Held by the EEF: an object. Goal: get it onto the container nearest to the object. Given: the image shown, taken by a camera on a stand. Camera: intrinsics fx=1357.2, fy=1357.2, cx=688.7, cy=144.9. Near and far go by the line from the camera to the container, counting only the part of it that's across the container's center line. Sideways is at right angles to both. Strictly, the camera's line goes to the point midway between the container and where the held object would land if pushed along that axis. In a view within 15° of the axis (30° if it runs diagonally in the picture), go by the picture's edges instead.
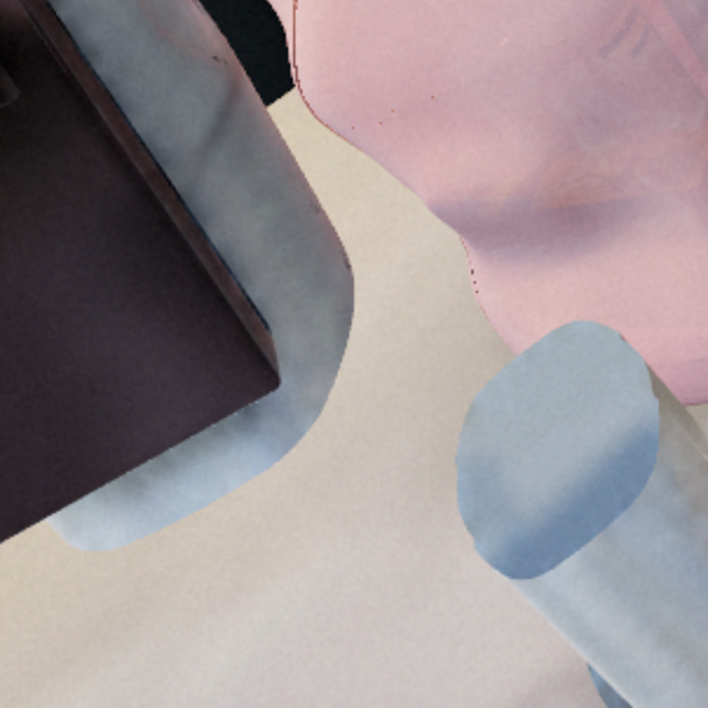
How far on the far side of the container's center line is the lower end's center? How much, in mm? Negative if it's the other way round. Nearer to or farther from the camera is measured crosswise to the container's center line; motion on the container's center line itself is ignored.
-10.2

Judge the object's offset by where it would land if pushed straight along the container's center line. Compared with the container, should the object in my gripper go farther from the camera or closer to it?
It should go farther from the camera.

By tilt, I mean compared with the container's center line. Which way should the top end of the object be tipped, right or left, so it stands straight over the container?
It should be tipped left.

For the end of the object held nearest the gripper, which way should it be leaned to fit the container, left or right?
left

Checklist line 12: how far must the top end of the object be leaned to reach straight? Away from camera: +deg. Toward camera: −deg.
9°

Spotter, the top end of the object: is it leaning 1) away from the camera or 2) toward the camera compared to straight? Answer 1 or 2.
2

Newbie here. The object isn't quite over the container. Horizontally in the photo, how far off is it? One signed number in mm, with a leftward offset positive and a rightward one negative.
+17.6 mm

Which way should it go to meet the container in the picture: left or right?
Right

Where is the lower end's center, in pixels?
[195, 349]

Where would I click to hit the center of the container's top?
[550, 434]

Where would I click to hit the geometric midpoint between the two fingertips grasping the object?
[148, 289]

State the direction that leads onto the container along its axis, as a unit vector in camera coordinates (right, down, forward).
[0.56, 0.73, 0.39]

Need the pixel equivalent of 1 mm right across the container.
9.7

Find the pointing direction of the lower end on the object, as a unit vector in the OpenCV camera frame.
[0.35, 0.81, 0.47]

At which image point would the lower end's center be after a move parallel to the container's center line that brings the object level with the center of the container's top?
[457, 602]
